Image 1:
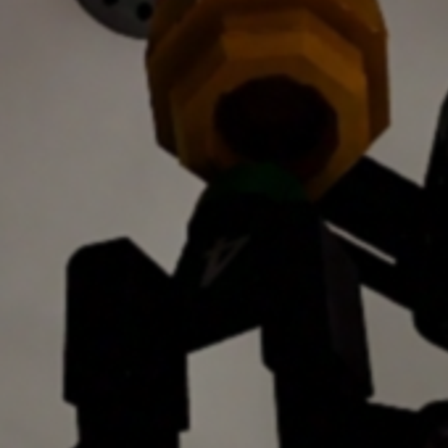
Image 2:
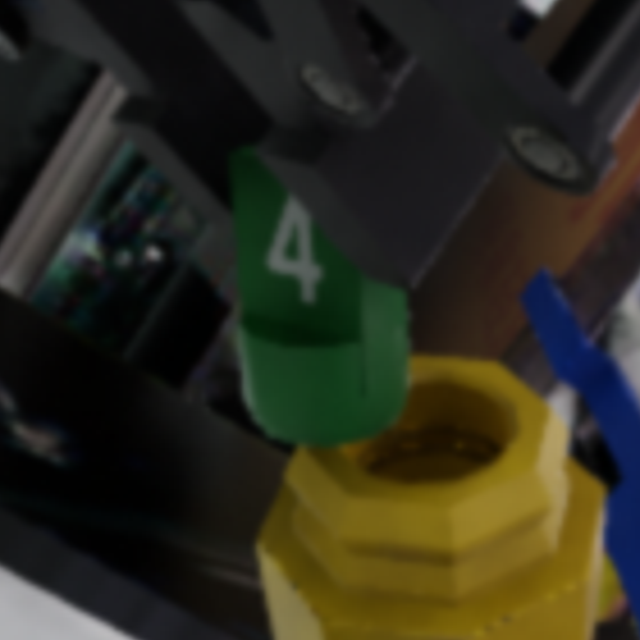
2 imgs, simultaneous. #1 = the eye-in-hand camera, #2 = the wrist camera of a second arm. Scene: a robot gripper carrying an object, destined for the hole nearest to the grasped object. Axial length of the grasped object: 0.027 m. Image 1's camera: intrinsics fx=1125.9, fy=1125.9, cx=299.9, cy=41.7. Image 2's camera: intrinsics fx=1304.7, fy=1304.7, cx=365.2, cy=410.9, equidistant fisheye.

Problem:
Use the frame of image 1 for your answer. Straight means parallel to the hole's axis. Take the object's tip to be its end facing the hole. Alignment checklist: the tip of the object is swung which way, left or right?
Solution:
right
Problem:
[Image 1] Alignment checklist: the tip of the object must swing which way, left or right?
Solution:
left
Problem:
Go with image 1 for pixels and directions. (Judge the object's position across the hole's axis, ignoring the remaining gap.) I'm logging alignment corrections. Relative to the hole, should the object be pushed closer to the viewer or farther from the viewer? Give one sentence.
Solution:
It should be pushed closer to the viewer.
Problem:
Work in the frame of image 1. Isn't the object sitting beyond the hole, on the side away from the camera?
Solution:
Yes
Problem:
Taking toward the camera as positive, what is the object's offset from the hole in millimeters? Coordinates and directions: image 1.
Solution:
-9.7 mm
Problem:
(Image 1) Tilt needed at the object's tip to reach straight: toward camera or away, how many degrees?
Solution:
Toward, 7°
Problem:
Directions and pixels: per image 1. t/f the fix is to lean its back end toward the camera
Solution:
false
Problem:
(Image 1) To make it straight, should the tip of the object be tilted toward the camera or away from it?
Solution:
The tip should be tilted 7° toward the camera.
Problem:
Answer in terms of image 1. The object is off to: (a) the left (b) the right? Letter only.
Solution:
a
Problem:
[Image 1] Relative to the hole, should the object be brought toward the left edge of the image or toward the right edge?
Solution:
It should be brought toward the right edge.
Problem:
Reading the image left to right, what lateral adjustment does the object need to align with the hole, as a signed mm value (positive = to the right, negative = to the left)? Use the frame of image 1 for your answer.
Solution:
+2.2 mm
